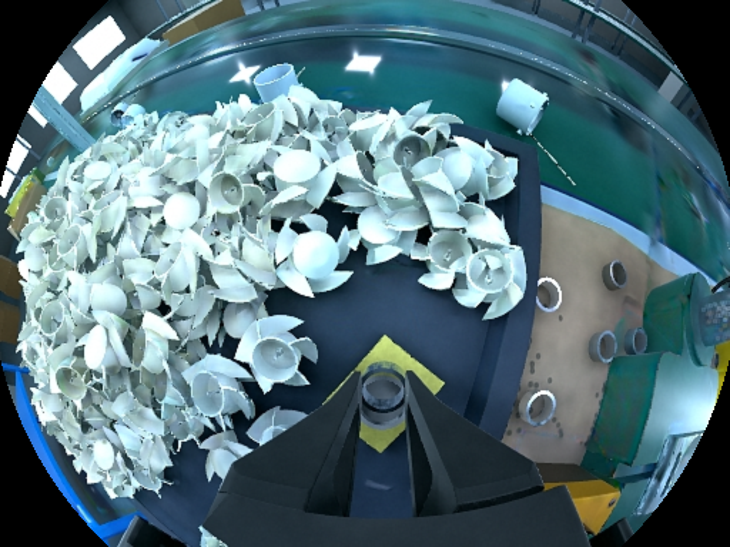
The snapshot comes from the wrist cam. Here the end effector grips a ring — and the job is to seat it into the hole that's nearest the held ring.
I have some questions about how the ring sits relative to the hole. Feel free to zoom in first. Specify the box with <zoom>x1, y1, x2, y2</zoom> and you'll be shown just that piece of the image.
<zoom>320, 300, 470, 450</zoom>
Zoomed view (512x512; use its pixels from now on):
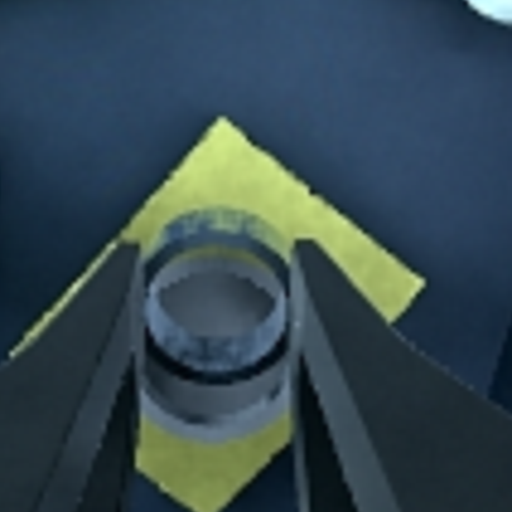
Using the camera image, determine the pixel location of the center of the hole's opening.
(212, 350)
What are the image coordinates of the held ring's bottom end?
(218, 281)
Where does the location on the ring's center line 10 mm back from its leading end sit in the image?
(216, 307)
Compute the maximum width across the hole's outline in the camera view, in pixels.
163 px
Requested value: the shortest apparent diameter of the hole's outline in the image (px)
153 px
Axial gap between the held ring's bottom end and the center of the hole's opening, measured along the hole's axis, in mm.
Hard to tell from nearly end-on: probably 2 to 17 mm. A look from the side would help.
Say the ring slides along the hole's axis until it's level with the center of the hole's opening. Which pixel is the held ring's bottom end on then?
(219, 276)
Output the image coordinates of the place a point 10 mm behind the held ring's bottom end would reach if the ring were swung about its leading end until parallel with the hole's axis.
(216, 289)
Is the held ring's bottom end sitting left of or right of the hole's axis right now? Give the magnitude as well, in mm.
right, 1.0 mm
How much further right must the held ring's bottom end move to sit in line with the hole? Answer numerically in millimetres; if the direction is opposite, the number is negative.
-1.0
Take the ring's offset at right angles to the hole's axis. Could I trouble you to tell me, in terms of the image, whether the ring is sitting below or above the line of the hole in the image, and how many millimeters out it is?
Above, 11.9 mm
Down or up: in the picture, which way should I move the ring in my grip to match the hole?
down
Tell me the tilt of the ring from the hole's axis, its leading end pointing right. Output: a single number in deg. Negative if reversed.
+0.1
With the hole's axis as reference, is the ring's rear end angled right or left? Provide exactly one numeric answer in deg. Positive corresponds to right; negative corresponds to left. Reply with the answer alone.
-0.1
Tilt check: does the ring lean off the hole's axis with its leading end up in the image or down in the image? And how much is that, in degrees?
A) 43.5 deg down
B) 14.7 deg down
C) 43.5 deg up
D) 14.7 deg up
D
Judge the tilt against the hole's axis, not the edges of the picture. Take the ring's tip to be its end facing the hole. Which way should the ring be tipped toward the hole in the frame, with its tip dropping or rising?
dropping
